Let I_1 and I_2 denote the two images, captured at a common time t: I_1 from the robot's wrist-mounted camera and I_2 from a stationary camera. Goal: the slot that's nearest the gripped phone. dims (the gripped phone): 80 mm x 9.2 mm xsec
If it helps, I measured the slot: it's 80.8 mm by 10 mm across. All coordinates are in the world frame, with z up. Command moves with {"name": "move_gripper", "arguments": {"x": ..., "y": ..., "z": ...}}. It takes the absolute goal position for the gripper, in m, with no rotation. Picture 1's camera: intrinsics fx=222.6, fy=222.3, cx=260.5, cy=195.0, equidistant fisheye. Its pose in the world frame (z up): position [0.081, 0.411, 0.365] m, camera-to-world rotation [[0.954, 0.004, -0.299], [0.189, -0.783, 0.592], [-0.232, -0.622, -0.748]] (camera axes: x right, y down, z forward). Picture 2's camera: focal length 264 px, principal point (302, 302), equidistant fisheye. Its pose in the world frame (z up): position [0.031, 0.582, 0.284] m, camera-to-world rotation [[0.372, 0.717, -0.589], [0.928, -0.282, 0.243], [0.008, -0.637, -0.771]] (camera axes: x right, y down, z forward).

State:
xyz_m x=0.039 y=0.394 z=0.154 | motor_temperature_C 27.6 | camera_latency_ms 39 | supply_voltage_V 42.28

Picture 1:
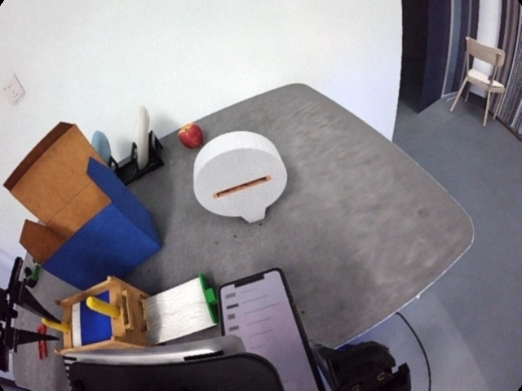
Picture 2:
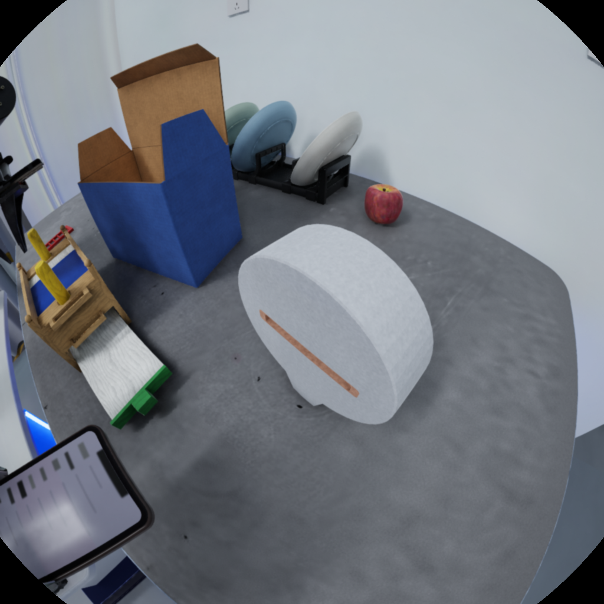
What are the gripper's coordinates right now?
x=0.039 y=0.394 z=0.154
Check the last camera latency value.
39 ms
